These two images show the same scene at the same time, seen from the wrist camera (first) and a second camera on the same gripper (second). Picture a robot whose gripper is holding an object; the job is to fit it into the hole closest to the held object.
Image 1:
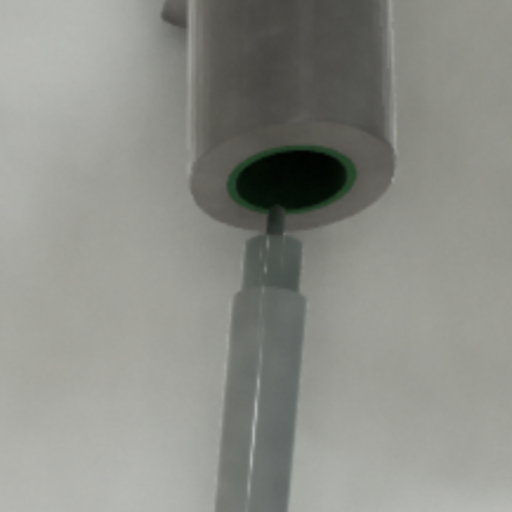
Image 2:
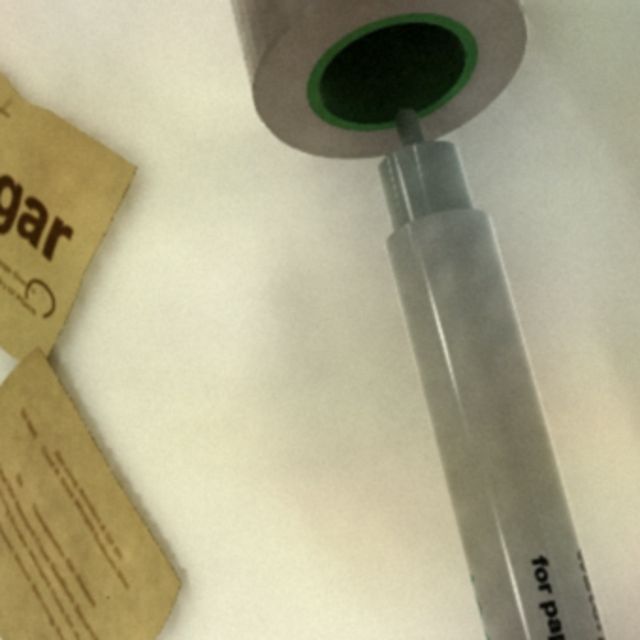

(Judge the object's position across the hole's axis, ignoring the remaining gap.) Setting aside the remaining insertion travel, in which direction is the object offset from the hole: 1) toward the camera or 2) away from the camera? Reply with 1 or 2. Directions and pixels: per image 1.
2
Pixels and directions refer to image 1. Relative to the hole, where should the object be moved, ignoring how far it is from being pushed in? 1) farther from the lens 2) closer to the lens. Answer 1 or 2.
2
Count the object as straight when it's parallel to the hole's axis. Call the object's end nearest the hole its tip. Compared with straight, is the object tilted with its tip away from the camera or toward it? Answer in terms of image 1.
It's tilted with its tip toward the camera.
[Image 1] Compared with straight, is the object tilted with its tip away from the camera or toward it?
It's tilted with its tip toward the camera.
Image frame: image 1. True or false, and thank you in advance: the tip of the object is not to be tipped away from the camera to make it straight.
False
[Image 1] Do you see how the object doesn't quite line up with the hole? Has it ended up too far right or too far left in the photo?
It's ended up too far left.
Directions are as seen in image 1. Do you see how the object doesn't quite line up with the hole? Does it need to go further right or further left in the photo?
It needs to go further right.
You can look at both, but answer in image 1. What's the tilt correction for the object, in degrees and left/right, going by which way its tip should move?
6° left
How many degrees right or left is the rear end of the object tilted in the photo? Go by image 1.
6° left.
